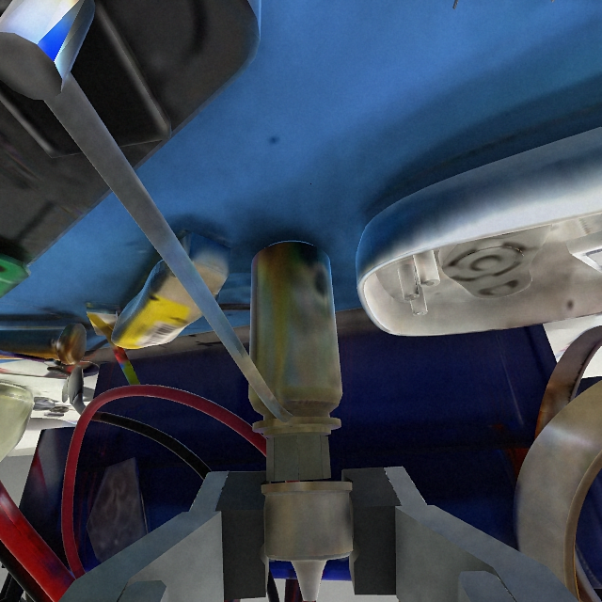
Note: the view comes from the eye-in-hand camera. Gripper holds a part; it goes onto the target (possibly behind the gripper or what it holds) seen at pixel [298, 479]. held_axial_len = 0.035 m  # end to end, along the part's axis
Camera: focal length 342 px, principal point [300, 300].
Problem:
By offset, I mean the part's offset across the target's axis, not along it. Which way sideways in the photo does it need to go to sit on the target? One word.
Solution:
left
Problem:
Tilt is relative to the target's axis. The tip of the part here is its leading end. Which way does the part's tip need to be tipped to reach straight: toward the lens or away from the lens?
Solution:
Toward the lens, by 5°.
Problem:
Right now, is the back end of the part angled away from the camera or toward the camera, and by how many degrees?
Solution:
Toward the camera, 5 degrees
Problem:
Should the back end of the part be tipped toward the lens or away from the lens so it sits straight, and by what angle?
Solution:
Away from the lens, 5°
